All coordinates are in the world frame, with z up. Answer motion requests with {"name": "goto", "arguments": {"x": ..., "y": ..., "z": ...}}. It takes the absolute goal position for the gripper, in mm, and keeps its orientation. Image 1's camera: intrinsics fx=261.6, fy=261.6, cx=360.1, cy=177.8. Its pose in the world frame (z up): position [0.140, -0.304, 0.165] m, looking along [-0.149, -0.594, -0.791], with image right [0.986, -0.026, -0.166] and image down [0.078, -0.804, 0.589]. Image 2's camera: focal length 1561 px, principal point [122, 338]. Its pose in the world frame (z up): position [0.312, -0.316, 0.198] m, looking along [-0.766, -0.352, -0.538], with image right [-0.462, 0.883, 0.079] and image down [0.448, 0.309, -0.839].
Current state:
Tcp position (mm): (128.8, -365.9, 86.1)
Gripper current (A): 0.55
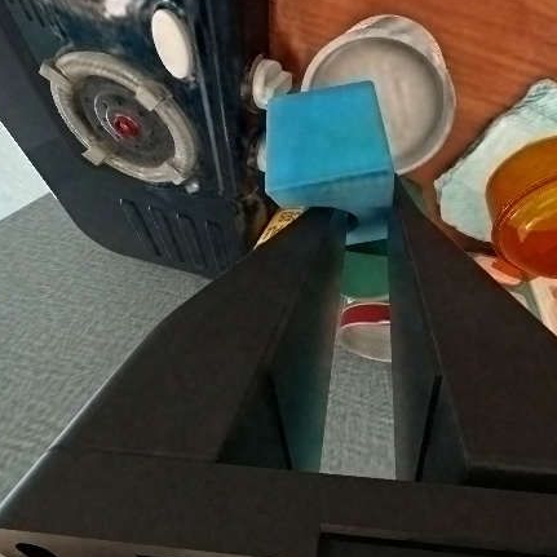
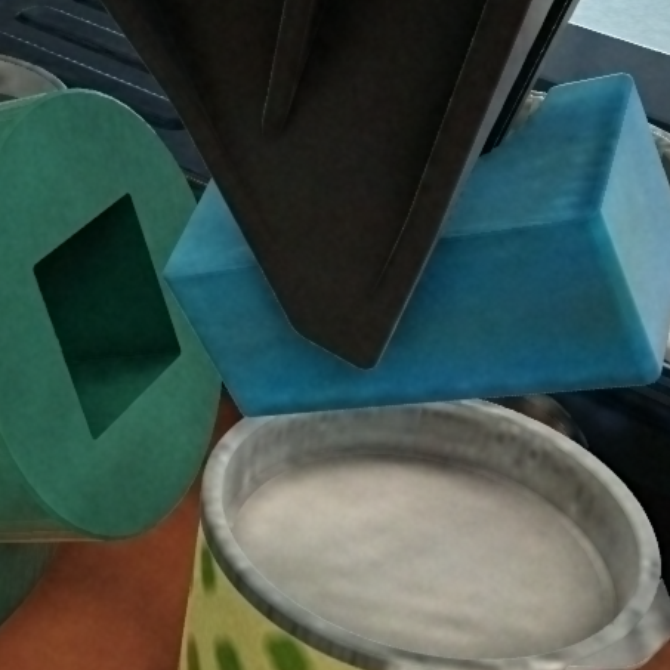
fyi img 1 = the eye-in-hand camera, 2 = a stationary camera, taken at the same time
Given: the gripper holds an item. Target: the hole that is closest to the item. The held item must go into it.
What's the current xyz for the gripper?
(128.8, -365.9, 86.1)
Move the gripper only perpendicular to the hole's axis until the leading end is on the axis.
{"name": "goto", "arguments": {"x": 131.9, "y": -365.3, "z": 84.9}}
